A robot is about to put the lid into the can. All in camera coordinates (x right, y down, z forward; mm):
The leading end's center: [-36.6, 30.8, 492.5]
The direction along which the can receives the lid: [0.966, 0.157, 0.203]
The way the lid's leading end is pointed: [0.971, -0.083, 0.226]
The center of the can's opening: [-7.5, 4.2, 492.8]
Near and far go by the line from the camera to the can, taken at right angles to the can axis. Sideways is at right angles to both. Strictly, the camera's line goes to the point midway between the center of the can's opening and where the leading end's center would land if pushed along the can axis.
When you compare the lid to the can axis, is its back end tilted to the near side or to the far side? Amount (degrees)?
Near side, 1°

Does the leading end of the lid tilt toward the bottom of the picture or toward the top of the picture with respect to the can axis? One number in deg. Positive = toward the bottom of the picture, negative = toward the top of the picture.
-14

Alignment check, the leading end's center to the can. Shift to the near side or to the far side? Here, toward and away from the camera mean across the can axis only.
Near side

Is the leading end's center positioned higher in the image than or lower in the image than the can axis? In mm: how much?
Lower, 31 mm
